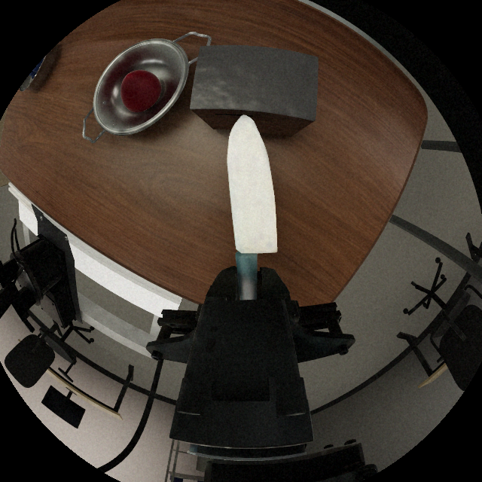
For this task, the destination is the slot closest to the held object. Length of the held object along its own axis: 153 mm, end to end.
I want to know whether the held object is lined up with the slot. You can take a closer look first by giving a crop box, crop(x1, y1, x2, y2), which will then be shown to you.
crop(150, 90, 320, 260)
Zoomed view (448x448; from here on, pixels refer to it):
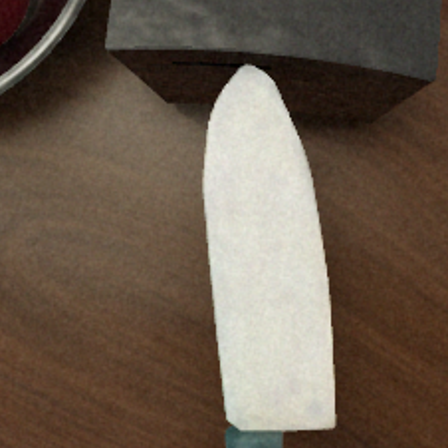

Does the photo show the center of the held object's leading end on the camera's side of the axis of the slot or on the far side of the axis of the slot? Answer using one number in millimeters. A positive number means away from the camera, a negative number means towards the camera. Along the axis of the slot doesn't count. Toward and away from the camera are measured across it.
-9.9

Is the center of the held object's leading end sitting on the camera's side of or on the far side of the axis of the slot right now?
Camera's side

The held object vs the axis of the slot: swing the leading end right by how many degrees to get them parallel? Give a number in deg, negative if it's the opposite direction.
9

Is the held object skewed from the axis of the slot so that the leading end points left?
Yes

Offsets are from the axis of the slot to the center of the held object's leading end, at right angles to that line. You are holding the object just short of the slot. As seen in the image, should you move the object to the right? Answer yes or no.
No

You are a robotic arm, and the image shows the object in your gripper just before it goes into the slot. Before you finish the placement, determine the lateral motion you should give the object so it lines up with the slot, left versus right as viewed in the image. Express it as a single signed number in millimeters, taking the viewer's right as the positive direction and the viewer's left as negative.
-6.0 mm

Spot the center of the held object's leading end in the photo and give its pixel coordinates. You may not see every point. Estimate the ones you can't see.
(248, 65)

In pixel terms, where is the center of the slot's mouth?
(221, 64)

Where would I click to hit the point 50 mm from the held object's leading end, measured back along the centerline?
(262, 290)

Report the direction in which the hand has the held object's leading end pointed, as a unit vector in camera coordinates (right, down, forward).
[-0.07, -0.92, -0.38]

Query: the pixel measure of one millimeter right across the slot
4.4

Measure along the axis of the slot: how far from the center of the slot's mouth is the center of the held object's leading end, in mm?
2.2 mm

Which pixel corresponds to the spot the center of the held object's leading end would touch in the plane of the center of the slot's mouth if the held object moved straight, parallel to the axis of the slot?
(249, 55)

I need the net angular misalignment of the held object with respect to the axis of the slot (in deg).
9°
